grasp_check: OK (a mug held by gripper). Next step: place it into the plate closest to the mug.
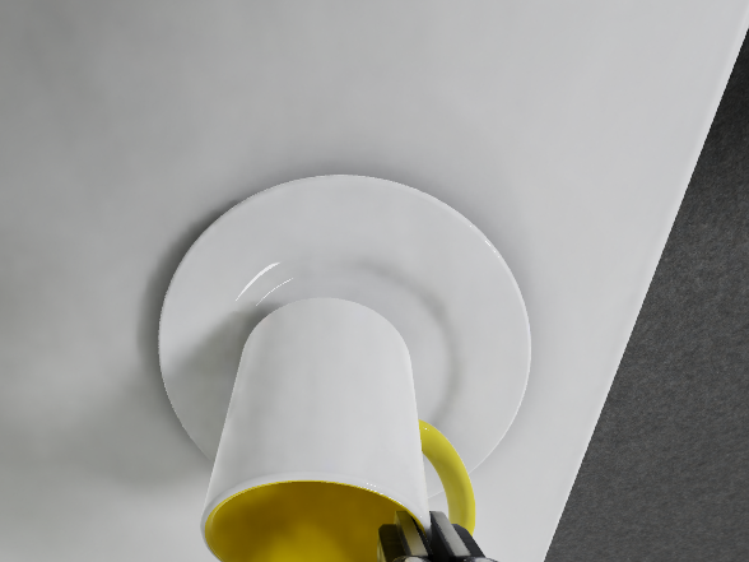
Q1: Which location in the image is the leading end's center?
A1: (325, 374)

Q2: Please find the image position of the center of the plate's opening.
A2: (337, 392)

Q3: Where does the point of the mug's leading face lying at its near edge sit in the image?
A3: (336, 296)

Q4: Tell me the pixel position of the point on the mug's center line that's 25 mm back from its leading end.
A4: (323, 409)

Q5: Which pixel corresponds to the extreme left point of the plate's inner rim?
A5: (167, 367)

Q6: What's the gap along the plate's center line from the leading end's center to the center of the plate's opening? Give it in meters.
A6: 0.0072 m

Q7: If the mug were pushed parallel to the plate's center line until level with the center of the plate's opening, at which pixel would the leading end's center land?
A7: (327, 366)

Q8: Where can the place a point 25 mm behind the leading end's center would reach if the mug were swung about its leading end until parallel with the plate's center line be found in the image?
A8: (320, 401)

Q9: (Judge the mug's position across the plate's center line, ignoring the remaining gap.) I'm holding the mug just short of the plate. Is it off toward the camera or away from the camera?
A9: It's off toward the camera.

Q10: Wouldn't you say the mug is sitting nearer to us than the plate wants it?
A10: Yes

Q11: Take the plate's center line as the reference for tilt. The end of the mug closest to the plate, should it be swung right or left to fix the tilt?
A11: It should be swung right.

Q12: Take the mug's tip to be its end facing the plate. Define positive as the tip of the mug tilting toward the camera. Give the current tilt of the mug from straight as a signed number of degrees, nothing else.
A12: 9

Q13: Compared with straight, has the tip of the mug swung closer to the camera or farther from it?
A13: closer
